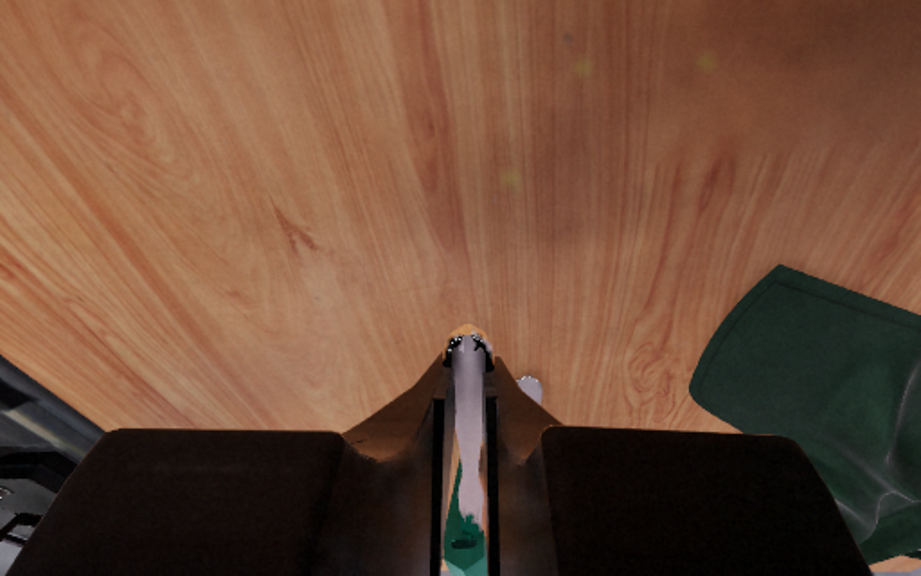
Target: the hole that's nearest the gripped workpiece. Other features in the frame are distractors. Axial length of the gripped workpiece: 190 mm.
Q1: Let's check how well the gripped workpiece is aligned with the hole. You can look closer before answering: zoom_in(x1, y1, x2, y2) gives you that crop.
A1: zoom_in(380, 396, 560, 576)
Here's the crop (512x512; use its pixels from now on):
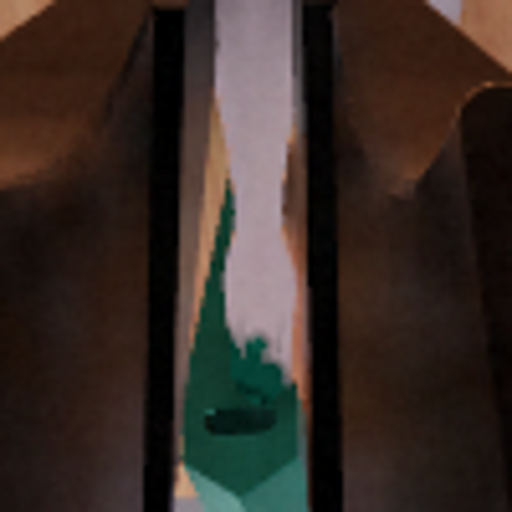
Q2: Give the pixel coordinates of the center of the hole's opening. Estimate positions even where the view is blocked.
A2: (239, 420)
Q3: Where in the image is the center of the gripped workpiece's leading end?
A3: (261, 403)
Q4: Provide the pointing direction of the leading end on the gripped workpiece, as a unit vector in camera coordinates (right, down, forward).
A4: [0.02, 0.70, 0.71]
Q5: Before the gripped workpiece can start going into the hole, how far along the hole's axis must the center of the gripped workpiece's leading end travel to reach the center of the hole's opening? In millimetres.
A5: Hard to tell from this far: about 0 to 23 mm. A closer look would help.
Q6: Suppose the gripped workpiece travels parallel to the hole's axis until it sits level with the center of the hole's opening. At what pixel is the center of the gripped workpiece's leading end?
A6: (263, 408)
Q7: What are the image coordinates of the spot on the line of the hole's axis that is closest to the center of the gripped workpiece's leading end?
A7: (237, 415)
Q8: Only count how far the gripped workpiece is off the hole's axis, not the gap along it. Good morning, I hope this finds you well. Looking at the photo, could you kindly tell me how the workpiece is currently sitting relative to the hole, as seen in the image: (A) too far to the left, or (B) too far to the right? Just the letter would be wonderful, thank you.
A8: B
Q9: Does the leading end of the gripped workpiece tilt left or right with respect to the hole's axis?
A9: left
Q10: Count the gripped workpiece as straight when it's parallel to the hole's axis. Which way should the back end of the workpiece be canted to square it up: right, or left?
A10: It should be canted left.
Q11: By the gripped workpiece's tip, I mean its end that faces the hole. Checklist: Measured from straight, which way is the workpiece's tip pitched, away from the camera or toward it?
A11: The tip is pitched 3.7° away from the camera.
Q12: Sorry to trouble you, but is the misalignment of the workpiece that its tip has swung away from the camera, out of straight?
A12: Yes
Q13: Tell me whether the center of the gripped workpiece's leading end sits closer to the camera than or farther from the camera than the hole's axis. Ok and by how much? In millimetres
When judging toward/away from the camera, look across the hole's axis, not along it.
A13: 0.3 mm farther
